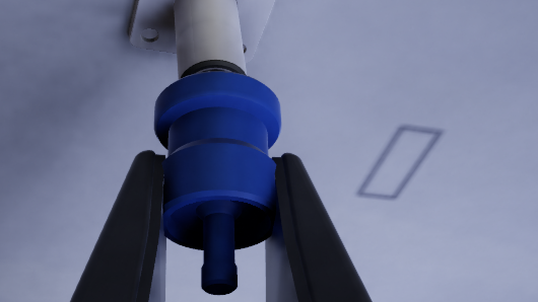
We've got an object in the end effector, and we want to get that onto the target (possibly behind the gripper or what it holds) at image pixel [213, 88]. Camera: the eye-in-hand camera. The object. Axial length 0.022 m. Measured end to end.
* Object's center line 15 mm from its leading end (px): (218, 227)
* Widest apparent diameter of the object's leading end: 126 px
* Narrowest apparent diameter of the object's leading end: 75 px
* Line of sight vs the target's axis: 45 deg
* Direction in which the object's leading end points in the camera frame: [-0.05, -0.85, 0.53]
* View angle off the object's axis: 54 deg
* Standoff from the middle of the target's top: 6 mm
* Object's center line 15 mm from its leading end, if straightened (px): (229, 217)
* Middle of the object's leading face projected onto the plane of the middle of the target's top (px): (213, 68)

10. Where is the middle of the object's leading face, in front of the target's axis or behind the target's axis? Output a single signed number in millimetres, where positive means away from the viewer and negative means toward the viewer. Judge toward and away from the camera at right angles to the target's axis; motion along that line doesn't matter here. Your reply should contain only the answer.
-3

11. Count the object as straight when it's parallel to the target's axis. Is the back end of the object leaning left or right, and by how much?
Left, 4°

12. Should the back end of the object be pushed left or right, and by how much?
Right, 4°

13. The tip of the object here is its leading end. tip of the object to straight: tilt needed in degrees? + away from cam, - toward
+7°

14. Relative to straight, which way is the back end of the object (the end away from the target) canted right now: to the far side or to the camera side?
Far side
